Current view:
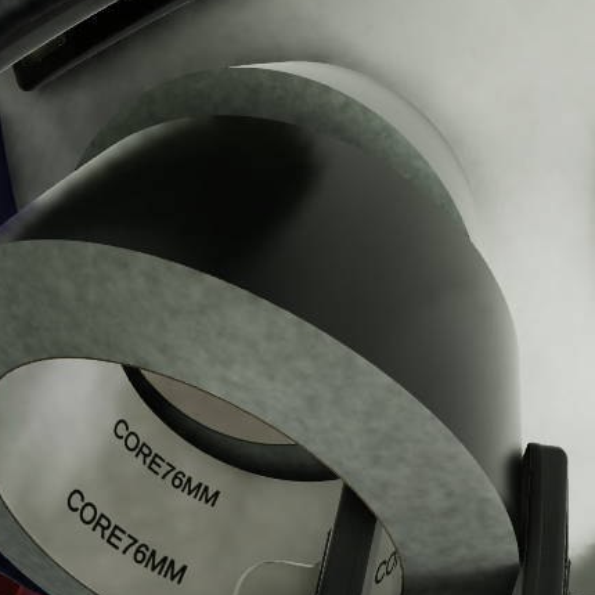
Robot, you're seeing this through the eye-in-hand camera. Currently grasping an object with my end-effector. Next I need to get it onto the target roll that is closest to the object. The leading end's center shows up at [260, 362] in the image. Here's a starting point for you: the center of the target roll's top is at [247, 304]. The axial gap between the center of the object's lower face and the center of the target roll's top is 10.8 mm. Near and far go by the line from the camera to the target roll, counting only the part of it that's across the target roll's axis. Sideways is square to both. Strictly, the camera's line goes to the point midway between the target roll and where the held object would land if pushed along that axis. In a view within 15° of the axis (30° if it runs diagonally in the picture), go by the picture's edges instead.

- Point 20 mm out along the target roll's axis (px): [216, 340]
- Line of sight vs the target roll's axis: 30 degrees
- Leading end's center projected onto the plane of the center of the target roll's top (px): [274, 342]
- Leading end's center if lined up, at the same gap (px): [231, 322]
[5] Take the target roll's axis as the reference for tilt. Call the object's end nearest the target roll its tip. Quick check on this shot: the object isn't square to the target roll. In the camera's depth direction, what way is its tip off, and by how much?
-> Toward the camera, 10°
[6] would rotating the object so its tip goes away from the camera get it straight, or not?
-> yes
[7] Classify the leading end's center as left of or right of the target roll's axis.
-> Right
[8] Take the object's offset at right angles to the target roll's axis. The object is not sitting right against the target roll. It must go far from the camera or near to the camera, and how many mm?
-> Near to the camera, by 3 mm.
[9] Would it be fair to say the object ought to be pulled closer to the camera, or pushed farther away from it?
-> pulled
